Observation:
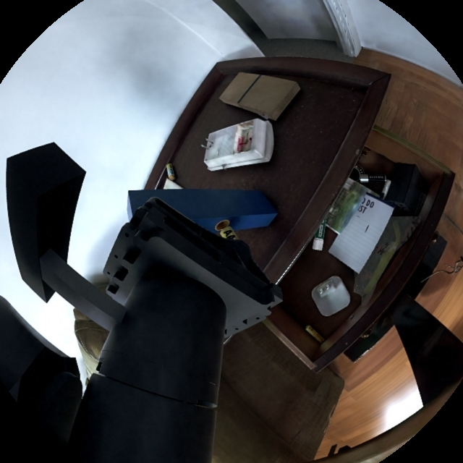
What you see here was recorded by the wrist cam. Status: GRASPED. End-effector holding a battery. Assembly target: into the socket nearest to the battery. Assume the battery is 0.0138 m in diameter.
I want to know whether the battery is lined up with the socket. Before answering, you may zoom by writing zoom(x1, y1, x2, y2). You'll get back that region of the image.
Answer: zoom(180, 180, 280, 280)
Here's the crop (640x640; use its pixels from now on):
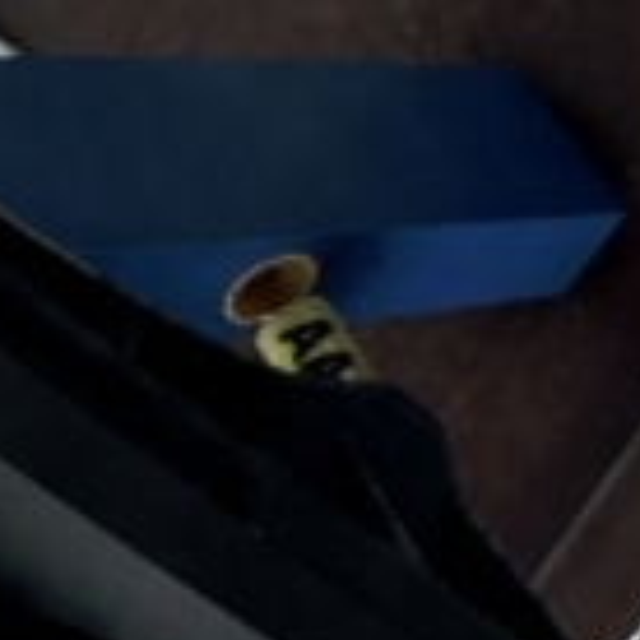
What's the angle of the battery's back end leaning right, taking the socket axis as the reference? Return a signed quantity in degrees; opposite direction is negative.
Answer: 3
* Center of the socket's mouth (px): [271, 290]
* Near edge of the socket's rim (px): [259, 269]
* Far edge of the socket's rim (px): [282, 309]
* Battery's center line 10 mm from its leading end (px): [320, 366]
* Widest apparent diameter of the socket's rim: 91 px
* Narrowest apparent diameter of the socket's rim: 45 px
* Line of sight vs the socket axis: 60 degrees
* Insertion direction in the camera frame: [-0.45, -0.76, 0.46]
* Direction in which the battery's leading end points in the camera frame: [-0.52, -0.78, 0.33]
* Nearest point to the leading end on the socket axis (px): [286, 315]
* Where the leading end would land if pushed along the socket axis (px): [275, 294]
